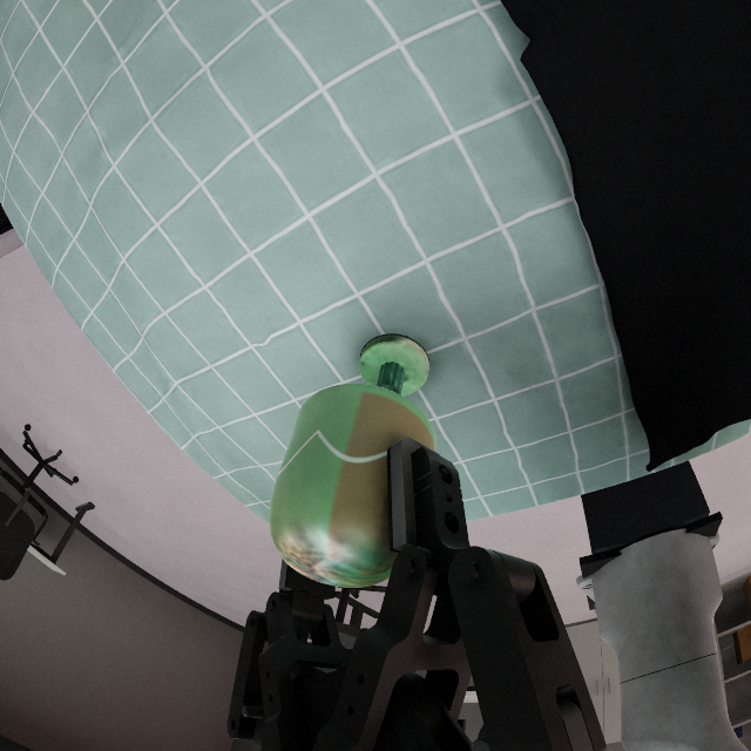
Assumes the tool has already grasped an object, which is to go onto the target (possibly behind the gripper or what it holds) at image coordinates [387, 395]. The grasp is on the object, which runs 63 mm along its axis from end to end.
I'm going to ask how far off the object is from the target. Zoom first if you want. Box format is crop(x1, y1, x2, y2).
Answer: crop(200, 350, 450, 600)
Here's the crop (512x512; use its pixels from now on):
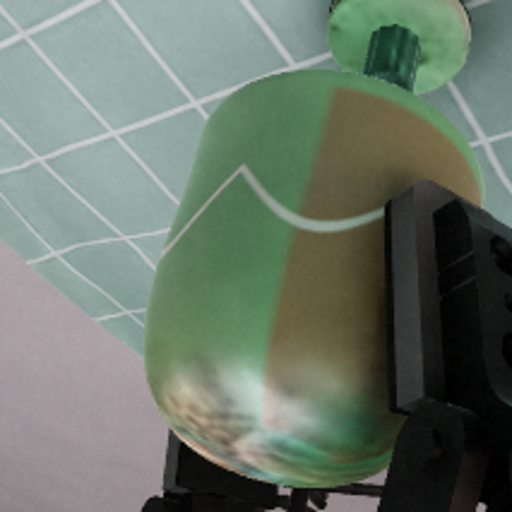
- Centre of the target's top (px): (384, 93)
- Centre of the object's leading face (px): (338, 184)
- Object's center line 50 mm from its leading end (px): (286, 391)
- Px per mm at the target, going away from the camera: 3.1
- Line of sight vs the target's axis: 42 degrees
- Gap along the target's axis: 0.0348 m
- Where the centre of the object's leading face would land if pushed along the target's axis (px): (364, 78)
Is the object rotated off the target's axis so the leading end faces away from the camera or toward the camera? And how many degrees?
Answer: Away, 3 degrees
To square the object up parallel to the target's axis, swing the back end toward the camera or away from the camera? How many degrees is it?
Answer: Away, 3 degrees
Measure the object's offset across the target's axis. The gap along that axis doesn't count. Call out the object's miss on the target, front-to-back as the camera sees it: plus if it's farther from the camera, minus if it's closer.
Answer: -3.4 mm
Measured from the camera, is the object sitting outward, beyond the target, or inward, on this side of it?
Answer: Inward
